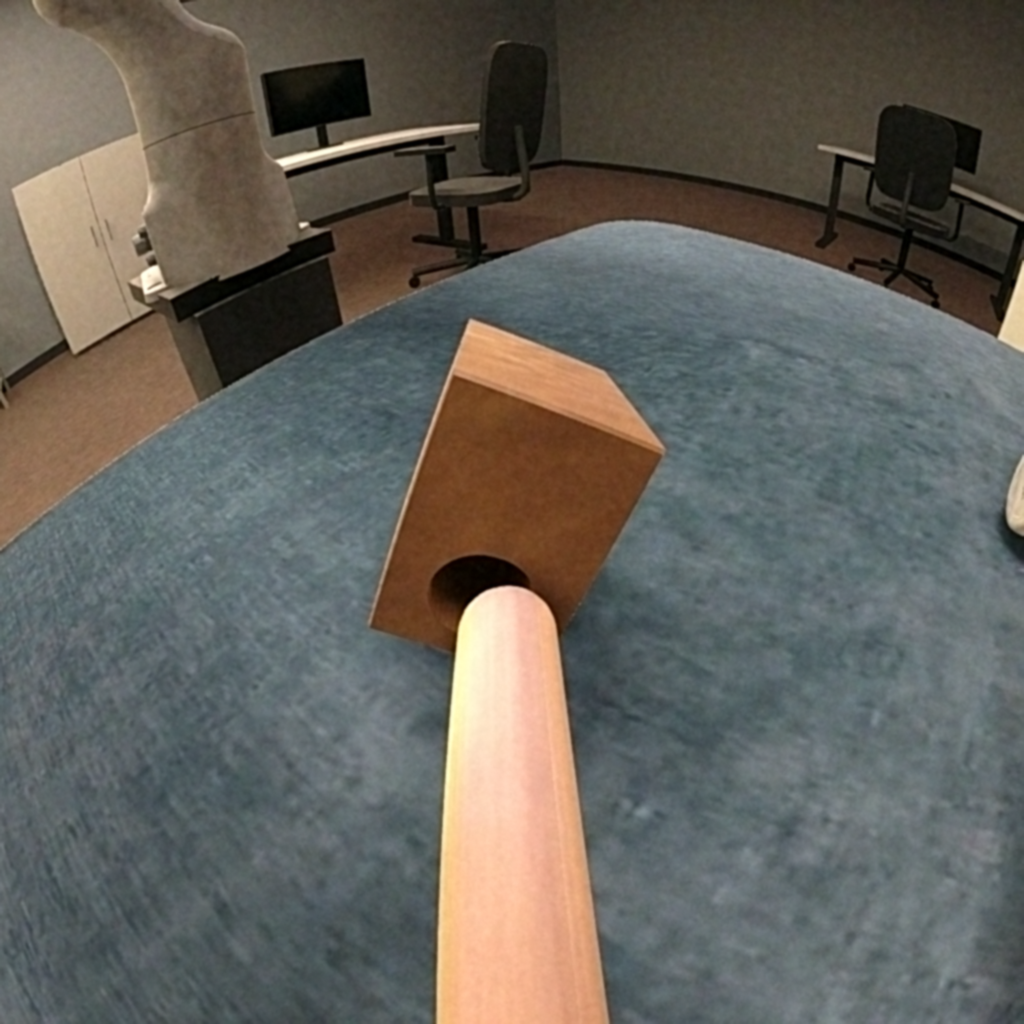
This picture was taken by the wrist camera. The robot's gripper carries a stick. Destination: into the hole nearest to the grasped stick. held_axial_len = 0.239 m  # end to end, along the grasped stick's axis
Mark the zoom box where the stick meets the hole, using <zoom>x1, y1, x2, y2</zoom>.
<zoom>280, 480, 720, 920</zoom>
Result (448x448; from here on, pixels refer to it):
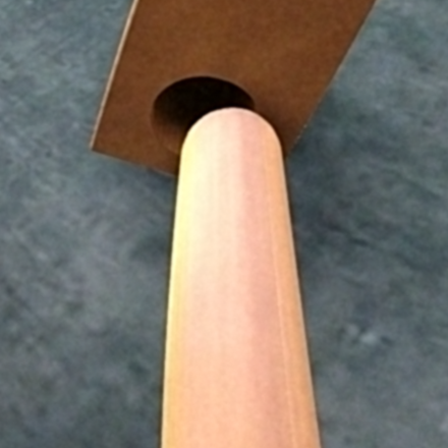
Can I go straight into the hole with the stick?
No. Shift the stick 4.2 mm to the left and 1.8 mm nearer to the camera. Then guide it straight in.
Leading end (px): [230, 135]
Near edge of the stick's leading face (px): [231, 102]
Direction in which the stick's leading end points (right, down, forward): [-0.04, -0.46, 0.89]
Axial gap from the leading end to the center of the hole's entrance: 1.5 mm
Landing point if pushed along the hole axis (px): [230, 129]
